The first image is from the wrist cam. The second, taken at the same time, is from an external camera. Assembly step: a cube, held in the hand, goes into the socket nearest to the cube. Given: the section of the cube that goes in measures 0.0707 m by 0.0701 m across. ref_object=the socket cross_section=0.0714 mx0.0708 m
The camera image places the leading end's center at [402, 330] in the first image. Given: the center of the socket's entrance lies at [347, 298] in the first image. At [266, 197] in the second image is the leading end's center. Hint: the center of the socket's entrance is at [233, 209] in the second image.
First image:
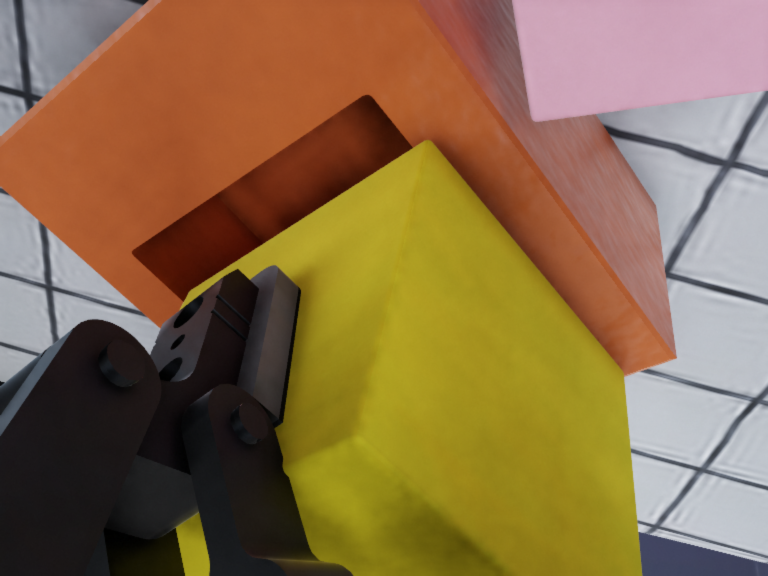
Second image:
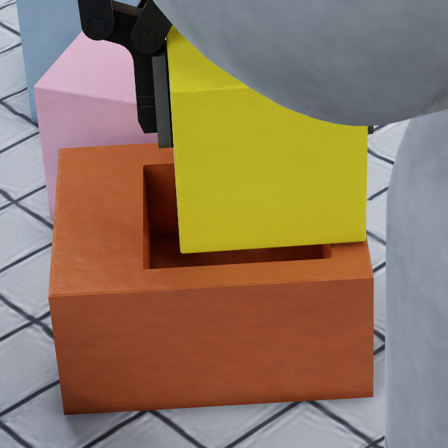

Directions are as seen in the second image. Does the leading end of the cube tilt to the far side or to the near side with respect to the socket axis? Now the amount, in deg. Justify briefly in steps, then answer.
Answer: If it were straight, the cube would be seen about 55° from end-on
It's seen about 56° from end-on
Its rear end leans 56 - 55 = 1° to the far side, so its leading end points to the near side
Answer: near side, 1°
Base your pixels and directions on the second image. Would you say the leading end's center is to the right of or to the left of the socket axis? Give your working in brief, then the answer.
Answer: Leading end at [266, 197], socket at [233, 209]
Gap along the axis ≈ 1.0 mm
Pushed straight in, it lands at [266, 199]
Its miss has a component of 33.0 px right
Scale that way ≈ 2.55 px/mm
Offset = 33.0 / 2.55 = 12.9 mm
Answer: right
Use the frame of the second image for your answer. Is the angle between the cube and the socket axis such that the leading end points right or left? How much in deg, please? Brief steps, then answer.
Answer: Leading end at [266, 197]
30 mm back along its center line: [264, 132]
If it were straight, that would be at [263, 133]
The difference has a component of 0.5 px right
At about 2.61 px/mm, that's 0.5 / 2.61 = 0.2 mm
Its rear end leans asin(0.2 / 30) = 0° that way
Answer: 0°
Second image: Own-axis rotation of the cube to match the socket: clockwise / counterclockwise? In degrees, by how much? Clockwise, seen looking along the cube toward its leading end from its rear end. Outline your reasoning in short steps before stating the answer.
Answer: Across its leading end, its midline runs from [177, 203] to [355, 191]
Matched to the socket, that would run from [177, 201] to [355, 192]
So it's rolled about 1° counterclockwise
Answer: clockwise, 1°
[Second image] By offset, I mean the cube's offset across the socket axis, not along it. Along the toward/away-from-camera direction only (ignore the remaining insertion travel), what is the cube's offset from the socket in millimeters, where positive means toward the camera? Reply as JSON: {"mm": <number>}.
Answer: {"mm": -6.2}
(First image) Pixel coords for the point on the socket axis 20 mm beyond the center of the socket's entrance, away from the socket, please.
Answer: [325, 362]
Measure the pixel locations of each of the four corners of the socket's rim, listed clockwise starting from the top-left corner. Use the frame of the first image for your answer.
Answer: [129, 252], [368, 92], [572, 346], [332, 439]
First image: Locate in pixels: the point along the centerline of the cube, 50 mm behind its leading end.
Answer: [360, 521]
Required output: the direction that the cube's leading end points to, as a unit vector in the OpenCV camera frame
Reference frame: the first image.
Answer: [0.17, -0.64, 0.75]
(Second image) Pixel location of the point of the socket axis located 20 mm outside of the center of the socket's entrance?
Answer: [231, 167]
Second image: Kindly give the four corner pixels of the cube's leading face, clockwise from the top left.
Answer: [173, 155], [345, 143], [366, 242], [180, 255]
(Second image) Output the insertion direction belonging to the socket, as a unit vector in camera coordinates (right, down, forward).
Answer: [0.06, 0.80, 0.59]
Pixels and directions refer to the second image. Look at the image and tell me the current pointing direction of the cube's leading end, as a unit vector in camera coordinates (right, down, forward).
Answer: [0.05, 0.81, 0.59]
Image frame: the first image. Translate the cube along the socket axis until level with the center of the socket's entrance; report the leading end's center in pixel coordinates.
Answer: [403, 327]
